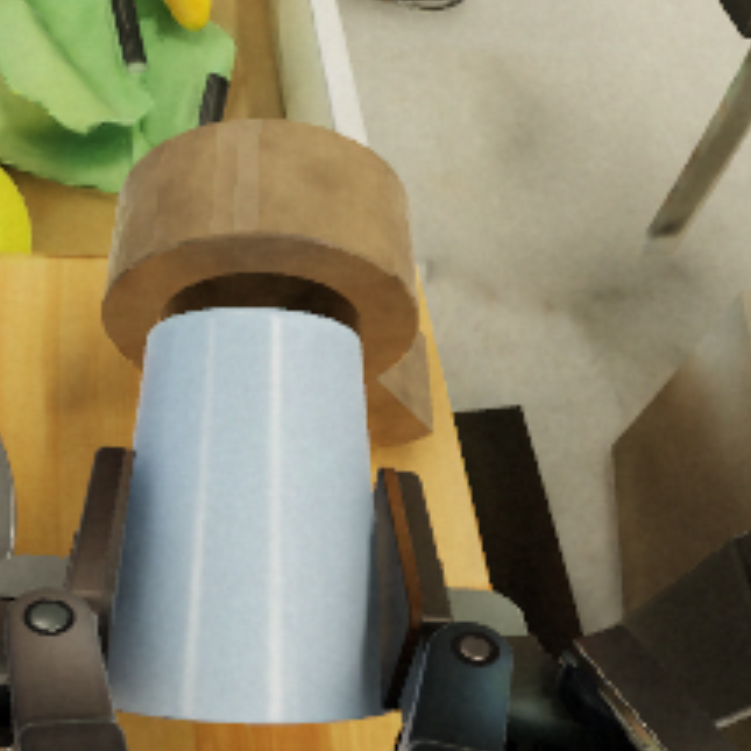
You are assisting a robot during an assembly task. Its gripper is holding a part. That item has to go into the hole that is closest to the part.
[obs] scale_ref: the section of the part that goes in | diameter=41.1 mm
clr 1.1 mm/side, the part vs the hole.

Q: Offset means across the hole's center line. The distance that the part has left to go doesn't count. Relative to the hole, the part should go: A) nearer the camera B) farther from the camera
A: B
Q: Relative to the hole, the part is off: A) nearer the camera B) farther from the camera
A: A
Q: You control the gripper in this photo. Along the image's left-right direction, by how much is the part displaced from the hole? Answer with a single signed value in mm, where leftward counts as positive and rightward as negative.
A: +1.2 mm
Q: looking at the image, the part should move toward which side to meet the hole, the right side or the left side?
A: the right side
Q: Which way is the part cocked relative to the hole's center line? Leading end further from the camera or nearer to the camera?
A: nearer
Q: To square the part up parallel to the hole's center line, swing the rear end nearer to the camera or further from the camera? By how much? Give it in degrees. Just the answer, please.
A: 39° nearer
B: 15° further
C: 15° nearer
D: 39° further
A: C
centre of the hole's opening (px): (260, 331)
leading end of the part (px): (254, 338)
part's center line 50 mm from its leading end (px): (245, 618)
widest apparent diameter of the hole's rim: 205 px
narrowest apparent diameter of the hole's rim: 108 px
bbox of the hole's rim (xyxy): [158, 272, 363, 380]
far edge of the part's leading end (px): (253, 365)
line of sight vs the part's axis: 74°
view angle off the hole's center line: 58°
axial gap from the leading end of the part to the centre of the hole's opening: 18.4 mm
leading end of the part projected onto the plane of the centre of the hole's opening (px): (256, 256)
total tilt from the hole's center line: 15°
